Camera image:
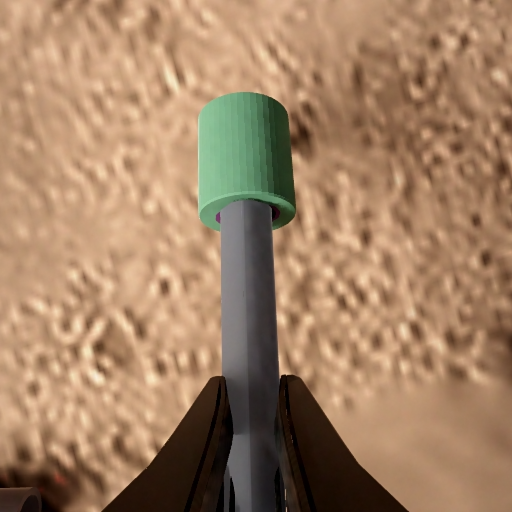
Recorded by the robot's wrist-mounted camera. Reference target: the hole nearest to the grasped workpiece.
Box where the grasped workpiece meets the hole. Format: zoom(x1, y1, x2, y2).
zoom(100, 100, 390, 390)
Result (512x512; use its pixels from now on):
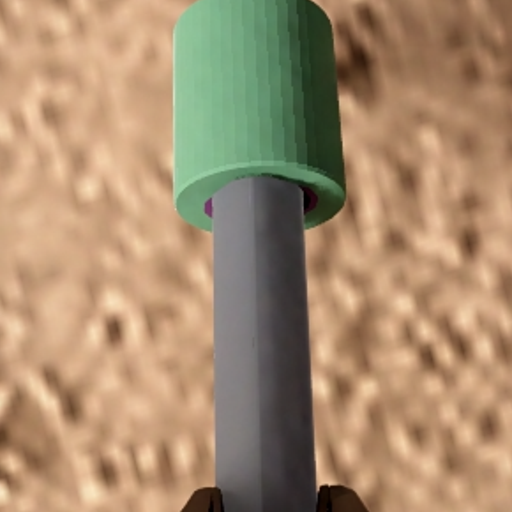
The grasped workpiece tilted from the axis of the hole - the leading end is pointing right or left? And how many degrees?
1° right
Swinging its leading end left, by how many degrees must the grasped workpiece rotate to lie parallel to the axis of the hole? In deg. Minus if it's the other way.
1
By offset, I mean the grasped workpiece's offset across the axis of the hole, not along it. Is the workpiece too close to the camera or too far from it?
Too close
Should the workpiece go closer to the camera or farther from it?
Farther
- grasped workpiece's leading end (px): x=257, y=196
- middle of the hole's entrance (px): x=260, y=205
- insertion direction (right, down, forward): [-0.05, -0.94, 0.33]
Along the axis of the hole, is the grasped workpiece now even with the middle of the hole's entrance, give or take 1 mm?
yes
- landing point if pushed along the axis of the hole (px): x=257, y=193
